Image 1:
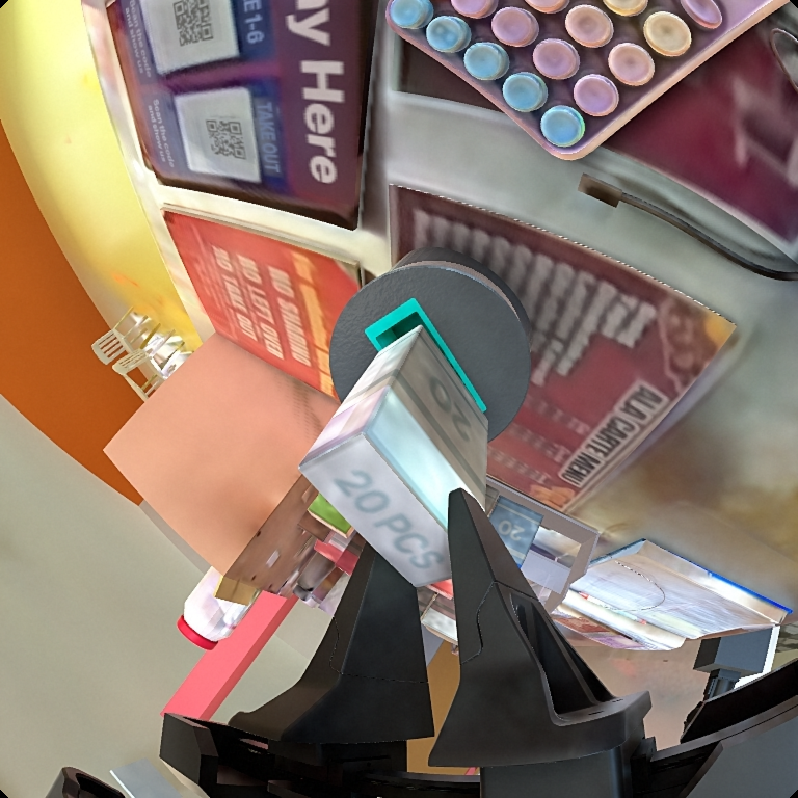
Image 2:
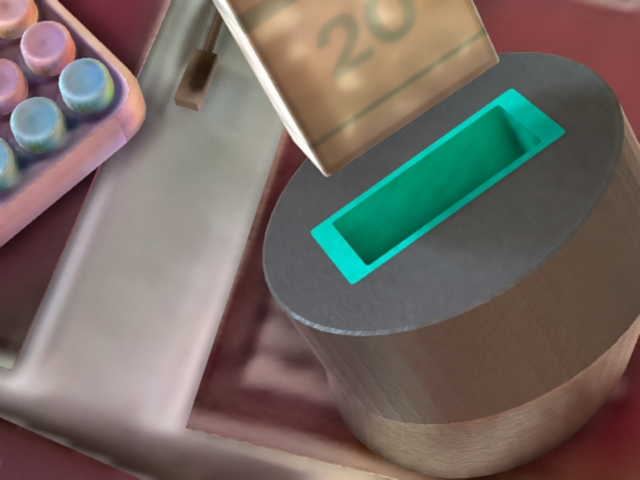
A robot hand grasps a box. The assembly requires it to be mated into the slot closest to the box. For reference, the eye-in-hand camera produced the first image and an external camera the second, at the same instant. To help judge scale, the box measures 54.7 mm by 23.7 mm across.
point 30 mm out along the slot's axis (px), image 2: (386, 102)
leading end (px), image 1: (435, 387)
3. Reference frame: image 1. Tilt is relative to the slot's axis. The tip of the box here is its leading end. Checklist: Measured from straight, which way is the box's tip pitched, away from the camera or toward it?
The tip is pitched 3° toward the camera.
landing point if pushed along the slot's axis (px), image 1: (440, 368)
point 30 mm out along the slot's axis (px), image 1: (417, 393)
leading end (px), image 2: (394, 101)
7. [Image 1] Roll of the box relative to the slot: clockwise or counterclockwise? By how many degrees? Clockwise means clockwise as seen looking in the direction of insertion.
counterclockwise, 1 deg
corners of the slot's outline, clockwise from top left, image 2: (331, 223), (498, 104), (542, 141), (367, 266)
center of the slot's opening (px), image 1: (426, 370)
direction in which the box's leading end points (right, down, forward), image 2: [0.41, 0.68, 0.60]
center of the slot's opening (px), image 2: (434, 183)
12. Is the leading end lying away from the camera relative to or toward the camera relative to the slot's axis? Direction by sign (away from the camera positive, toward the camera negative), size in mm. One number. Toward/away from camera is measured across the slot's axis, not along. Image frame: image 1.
-3.3
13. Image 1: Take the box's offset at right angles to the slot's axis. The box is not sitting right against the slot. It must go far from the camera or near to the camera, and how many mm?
Far from the camera, by 3.3 mm.
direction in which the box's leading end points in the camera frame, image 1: [0.21, -0.46, 0.86]
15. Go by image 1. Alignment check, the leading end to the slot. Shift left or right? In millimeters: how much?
left, 6.5 mm
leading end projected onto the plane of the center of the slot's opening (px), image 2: (433, 166)
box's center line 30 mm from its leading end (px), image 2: (349, 13)
